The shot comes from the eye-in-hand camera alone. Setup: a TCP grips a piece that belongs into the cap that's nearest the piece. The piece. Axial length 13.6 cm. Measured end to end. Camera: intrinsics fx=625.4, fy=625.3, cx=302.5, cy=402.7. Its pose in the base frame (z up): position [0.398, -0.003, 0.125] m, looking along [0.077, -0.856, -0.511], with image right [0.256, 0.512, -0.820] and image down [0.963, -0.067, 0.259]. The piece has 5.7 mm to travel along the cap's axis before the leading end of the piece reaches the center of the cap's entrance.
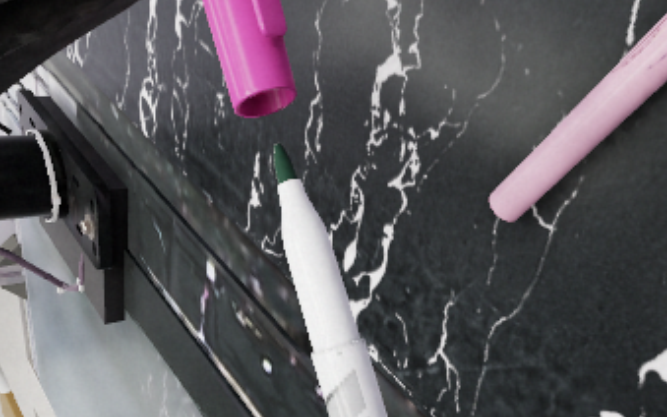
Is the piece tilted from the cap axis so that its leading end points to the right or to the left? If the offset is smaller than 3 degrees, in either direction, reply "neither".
neither

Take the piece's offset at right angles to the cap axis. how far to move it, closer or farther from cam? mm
closer, 3 mm

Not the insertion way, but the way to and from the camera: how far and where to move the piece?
3 mm closer to the camera

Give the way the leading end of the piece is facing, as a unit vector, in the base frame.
[-1.00, 0.00, 0.05]

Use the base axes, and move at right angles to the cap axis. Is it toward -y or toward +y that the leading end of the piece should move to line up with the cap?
+y

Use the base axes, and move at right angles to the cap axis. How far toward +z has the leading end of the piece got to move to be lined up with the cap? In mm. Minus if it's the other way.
2

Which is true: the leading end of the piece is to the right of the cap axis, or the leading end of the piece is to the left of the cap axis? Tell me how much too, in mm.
0 mm

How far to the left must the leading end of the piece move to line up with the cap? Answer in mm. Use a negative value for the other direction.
0

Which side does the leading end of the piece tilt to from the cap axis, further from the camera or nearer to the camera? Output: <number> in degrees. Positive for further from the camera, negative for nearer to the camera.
-1

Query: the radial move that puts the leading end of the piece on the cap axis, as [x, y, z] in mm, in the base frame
[0.0, 2.7, 1.9]

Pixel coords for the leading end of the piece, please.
(277, 143)

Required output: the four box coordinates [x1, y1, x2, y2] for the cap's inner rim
[238, 89, 292, 115]

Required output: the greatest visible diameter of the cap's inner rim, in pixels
56 px

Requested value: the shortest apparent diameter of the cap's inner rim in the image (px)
22 px

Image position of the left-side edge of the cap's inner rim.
(239, 111)

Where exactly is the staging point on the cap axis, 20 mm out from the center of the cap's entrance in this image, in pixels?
(298, 221)

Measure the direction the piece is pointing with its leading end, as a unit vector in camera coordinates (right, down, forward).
[-0.29, -0.95, -0.10]

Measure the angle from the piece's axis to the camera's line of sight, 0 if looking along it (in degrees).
74 degrees

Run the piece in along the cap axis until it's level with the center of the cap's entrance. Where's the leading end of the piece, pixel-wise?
(268, 110)

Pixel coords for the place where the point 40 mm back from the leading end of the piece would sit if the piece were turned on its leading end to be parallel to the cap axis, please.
(338, 368)
